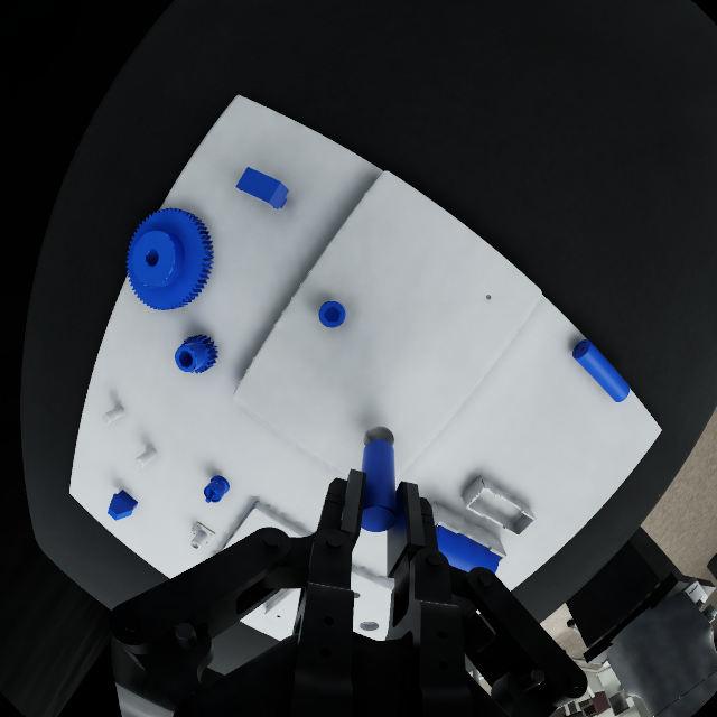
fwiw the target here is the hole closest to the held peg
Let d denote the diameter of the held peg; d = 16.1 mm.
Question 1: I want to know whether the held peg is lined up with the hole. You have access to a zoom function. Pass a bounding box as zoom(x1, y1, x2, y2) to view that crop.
zoom(320, 420, 450, 550)
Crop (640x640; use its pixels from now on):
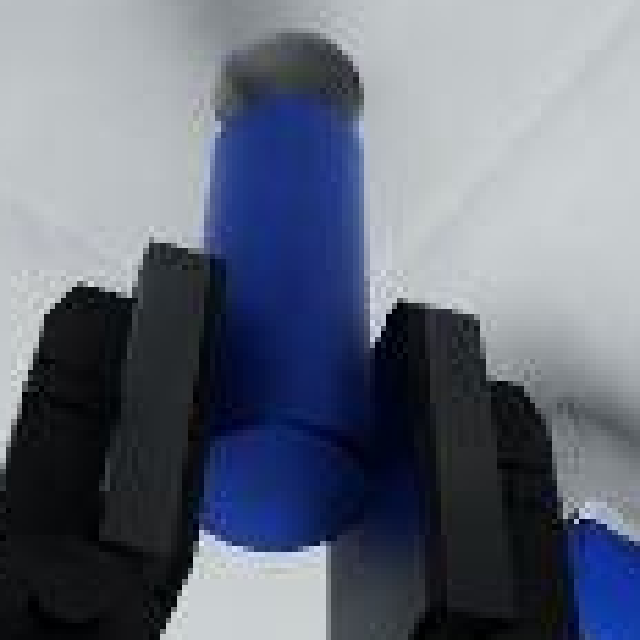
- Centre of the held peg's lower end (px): (287, 157)
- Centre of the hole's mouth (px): (287, 98)
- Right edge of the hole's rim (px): (363, 99)
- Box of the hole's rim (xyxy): [213, 31, 361, 164]
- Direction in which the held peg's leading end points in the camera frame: [0.07, -0.32, 0.95]
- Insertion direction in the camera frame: [0.06, -0.21, 0.98]
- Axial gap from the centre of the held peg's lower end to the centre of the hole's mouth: 0.0135 m
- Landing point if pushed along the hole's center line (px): (288, 101)
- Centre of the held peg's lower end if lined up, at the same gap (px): (286, 155)
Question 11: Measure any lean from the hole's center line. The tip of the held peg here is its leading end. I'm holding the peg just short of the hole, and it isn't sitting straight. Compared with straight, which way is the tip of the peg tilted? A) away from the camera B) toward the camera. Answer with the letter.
B
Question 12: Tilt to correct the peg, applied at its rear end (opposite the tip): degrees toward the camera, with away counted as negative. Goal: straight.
6°
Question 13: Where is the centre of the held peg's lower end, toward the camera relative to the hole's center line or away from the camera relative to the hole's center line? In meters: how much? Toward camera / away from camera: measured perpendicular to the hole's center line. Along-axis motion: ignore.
Away, 0.0003 m
